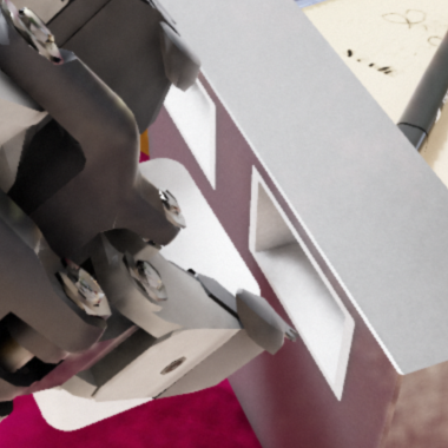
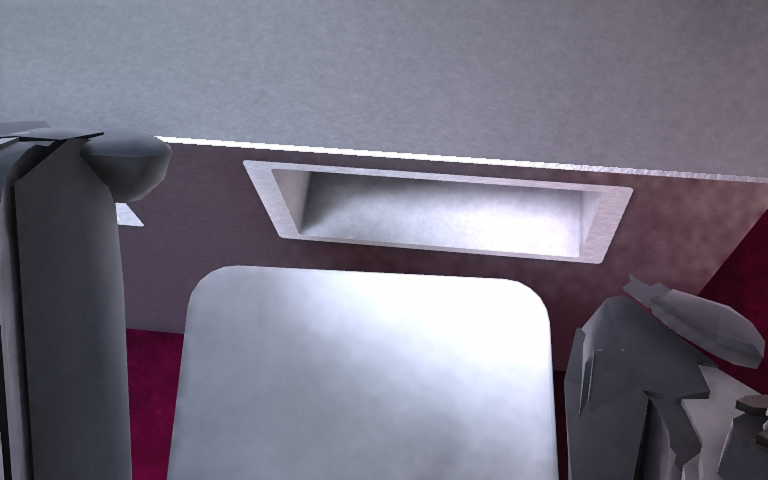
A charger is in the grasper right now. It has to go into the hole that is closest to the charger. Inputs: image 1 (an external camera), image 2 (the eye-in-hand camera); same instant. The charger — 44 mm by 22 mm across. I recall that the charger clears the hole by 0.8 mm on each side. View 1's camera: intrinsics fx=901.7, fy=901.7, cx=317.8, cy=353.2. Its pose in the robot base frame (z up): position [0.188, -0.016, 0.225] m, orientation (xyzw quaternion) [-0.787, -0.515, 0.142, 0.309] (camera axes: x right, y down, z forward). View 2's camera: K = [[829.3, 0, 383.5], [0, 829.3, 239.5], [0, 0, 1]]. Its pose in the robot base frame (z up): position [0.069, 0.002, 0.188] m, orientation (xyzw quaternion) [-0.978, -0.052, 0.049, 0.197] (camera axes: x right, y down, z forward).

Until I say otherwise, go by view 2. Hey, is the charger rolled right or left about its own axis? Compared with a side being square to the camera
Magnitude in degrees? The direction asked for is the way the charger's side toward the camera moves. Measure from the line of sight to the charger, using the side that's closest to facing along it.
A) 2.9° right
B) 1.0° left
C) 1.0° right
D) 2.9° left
A

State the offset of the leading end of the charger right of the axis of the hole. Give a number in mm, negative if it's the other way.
-8.0

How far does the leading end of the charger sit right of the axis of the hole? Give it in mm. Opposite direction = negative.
-8.0

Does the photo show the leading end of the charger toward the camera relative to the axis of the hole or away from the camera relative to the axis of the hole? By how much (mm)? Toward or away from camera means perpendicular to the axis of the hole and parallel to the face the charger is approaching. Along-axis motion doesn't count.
6.0 mm toward

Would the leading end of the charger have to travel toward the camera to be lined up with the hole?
no

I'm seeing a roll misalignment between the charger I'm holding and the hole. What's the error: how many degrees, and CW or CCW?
9.2° CW

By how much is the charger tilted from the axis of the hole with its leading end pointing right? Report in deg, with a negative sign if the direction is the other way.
-5.6

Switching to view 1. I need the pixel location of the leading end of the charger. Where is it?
(217,255)

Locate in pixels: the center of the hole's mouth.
(295,280)

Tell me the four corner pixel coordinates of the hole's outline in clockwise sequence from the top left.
(258,179), (345,315), (333,385), (254,252)

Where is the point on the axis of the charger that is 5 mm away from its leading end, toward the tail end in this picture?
(196,262)

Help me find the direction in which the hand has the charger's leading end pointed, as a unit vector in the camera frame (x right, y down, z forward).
[0.85, -0.35, 0.39]

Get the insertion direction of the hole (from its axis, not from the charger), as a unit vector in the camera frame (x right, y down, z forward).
[0.90, -0.28, 0.34]

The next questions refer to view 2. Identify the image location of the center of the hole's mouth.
(434,215)

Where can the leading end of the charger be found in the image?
(367,299)

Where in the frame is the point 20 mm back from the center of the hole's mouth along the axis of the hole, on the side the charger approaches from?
(420,345)

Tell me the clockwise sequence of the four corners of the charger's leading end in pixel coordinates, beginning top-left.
(207,262), (534,278), (498,329), (224,317)

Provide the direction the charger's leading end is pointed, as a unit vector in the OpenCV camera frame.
[0.02, -0.92, 0.39]

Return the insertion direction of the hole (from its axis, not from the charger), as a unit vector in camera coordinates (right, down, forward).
[0.12, -0.92, 0.38]

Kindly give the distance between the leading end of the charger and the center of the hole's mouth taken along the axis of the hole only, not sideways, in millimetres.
16.3

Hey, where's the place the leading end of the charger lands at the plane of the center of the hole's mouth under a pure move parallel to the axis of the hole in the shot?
(382,191)

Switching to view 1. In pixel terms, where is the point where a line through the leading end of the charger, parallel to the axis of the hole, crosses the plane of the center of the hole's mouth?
(284,238)

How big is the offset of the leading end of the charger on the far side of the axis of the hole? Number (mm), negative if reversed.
-0.2

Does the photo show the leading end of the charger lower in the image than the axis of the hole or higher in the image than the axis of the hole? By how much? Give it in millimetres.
10.1 mm higher

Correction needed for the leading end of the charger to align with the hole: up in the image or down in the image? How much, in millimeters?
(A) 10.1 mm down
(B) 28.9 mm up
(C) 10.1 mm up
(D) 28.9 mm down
A
